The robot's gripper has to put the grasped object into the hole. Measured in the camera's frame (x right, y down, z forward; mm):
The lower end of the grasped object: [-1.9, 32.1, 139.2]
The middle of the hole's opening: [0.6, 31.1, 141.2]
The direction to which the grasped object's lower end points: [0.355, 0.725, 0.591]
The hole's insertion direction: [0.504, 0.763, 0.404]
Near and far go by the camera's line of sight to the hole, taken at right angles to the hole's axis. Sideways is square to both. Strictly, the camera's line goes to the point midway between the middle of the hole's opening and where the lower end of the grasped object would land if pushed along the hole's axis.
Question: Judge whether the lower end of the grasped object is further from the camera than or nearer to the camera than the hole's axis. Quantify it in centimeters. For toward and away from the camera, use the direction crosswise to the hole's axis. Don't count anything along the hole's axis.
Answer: nearer, 0.1 cm
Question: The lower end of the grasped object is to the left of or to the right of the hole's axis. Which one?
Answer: left
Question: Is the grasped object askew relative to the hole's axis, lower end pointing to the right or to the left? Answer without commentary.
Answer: left
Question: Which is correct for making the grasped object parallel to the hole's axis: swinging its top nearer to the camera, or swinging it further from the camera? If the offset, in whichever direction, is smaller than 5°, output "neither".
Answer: further
